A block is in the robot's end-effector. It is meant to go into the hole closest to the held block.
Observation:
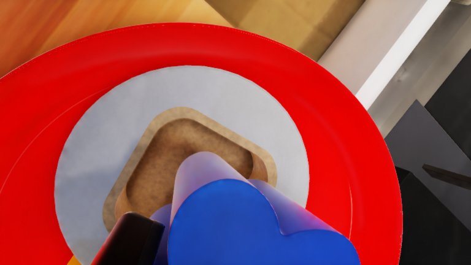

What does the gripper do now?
Swing the block's rear end 7 deg to the far side, pivoting on its leading end. Move the block 3.7 mm left and 8.2 mm to the near side. Then slide it straight in.
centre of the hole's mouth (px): (196, 194)
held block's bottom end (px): (214, 219)
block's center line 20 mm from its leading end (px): (225, 250)
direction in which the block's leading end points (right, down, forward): [-0.21, -0.03, 0.98]
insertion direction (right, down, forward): [-0.22, -0.16, 0.96]
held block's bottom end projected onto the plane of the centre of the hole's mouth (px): (213, 214)
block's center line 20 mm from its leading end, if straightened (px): (226, 260)
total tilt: 7 deg
